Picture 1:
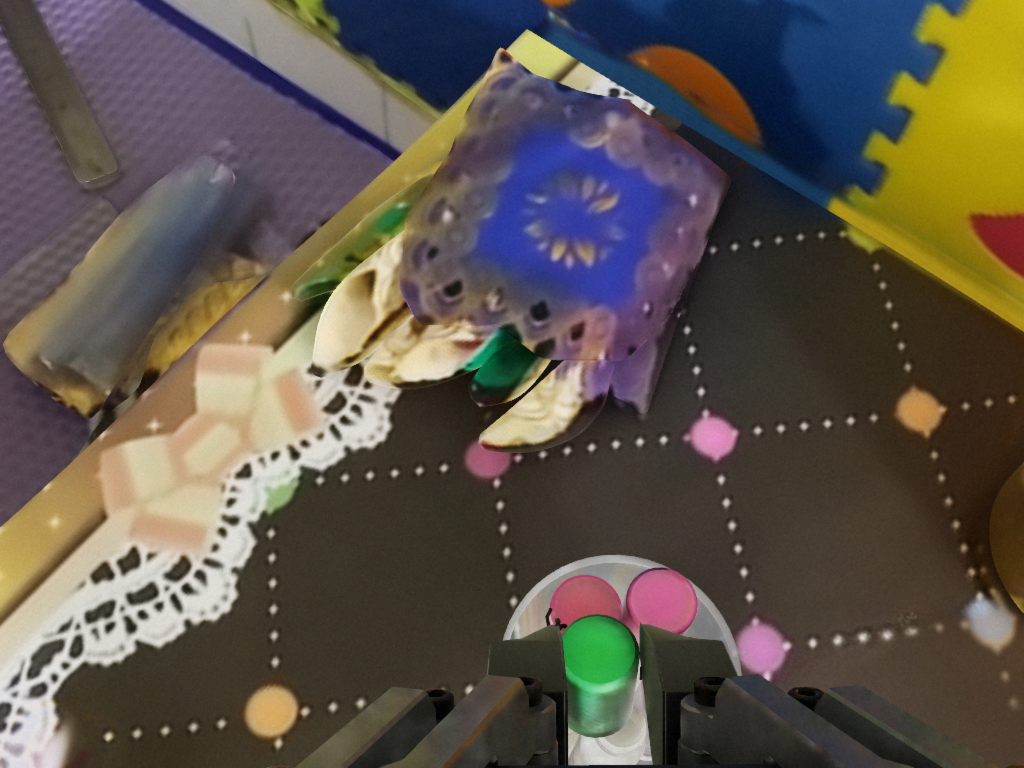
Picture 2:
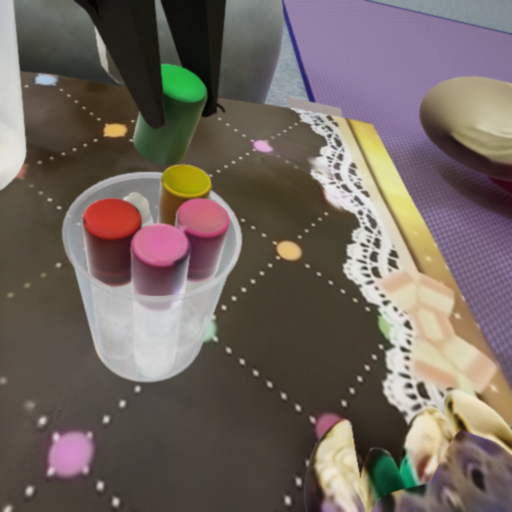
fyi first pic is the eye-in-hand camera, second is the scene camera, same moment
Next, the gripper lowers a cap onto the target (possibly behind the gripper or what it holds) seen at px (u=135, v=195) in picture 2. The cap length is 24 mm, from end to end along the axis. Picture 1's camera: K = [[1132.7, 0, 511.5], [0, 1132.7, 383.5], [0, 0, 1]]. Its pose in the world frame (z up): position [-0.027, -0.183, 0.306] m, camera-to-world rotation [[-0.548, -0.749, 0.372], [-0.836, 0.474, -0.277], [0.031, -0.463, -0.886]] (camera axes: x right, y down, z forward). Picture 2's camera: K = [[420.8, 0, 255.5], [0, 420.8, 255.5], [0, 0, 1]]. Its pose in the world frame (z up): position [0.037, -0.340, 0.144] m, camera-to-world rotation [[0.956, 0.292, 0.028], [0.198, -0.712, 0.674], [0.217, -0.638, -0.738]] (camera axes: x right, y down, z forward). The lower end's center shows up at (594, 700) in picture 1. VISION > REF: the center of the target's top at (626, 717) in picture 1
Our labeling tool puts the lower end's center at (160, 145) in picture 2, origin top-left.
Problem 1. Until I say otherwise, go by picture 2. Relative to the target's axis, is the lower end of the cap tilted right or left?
left

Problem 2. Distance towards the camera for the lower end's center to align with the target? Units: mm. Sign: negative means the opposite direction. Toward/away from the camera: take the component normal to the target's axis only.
5.3

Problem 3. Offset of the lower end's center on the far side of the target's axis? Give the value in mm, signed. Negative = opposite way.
5.3

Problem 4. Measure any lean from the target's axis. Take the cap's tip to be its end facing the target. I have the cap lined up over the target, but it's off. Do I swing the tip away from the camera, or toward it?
Toward the camera.

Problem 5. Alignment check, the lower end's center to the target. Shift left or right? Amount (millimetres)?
7.1 mm left

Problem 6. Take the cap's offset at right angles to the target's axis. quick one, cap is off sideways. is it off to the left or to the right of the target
to the right
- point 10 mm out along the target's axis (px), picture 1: (632, 707)
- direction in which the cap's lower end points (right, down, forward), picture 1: [0.03, 0.64, 0.77]
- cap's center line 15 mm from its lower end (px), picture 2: (171, 107)
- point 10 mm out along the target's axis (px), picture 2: (135, 171)
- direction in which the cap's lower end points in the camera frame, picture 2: [-0.40, 0.51, 0.76]
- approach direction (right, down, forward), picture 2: [-0.22, 0.64, 0.74]
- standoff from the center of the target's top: 16.9 mm
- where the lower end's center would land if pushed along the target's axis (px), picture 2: (157, 186)
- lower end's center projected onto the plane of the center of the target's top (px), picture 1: (587, 716)

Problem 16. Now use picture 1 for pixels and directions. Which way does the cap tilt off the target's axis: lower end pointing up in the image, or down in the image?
down

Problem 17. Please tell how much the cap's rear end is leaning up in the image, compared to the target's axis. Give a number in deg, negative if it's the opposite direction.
12
